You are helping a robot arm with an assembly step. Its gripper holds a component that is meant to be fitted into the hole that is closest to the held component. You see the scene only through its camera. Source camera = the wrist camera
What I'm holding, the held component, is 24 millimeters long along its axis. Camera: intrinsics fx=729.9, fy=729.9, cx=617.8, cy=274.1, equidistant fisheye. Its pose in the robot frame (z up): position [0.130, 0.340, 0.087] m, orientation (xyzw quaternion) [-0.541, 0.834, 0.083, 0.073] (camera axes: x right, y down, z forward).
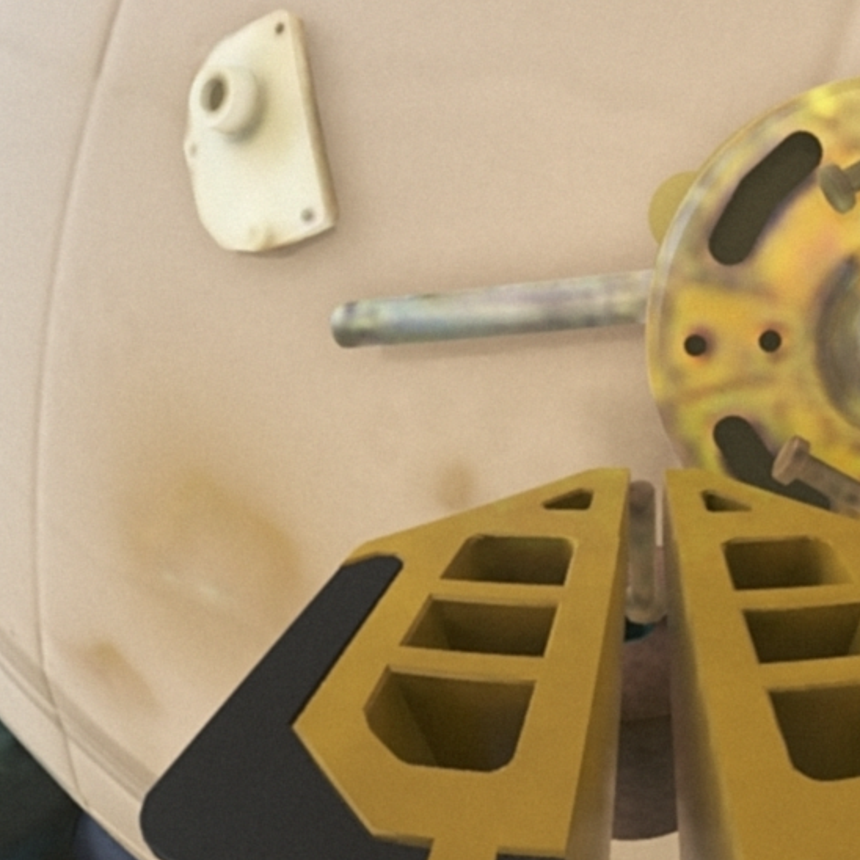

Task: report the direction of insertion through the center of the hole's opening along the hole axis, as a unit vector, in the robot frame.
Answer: [-0.87, 0.42, -0.27]
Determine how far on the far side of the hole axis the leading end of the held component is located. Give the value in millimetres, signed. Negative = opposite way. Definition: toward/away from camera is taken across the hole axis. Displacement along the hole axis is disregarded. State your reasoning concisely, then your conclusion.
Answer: Leading end at (645, 607), hole at (625, 621)
Gap along the axis ≈ 1.1 mm
Pushed straight in, it lands at (645, 612)
Its miss has a component of 8.7 px away from the camera
Scale that way ≈ 4.73 px/mm
Offset = 8.7 / 4.73 = 1.8 mm
So: 1.8
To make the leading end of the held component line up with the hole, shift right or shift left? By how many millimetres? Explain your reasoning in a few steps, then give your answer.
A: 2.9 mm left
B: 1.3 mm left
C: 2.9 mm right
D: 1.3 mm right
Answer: Leading end at (645, 607), hole at (625, 621)
Gap along the axis ≈ 1.1 mm
Pushed straight in, it lands at (645, 612)
Its miss has a component of 19.8 px right
Scale that way ≈ 6.84 px/mm
Offset = 19.8 / 6.84 = 2.9 mm
So: A
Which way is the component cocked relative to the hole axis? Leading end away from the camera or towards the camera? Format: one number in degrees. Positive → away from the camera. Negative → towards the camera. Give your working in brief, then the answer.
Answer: Leading end at (645, 607)
20 mm back along its center line: (641, 511)
If it were straight, that would be at (643, 501)
The difference has a component of 8.9 px towards the camera
At about 4.56 px/mm, that's 8.9 / 4.56 = 2.0 mm
Its rear end leans asin(2.0 / 20) = 6° that way, so its leading end points away from the camera
So: 6
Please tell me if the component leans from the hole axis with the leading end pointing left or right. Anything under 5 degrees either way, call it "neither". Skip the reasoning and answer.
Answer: neither
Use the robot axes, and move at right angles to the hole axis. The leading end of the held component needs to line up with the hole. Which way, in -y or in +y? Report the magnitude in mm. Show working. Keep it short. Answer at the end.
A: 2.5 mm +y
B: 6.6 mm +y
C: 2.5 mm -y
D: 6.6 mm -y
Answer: Move right ≈ -2.9 mm, along [-0.38, -0.90, -0.20]
Move away from the camera ≈ -1.8 mm, along [0.33, 0.07, -0.94]
y: -2.9 × -0.9 + -1.8 × 0.07 = 2.5 mm
So: A
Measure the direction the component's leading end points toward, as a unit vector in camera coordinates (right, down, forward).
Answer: [0.05, 0.91, 0.42]
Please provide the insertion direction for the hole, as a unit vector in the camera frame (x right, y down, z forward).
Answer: [0.03, 0.95, 0.32]
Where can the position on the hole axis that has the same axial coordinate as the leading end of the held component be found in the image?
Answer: (625, 616)
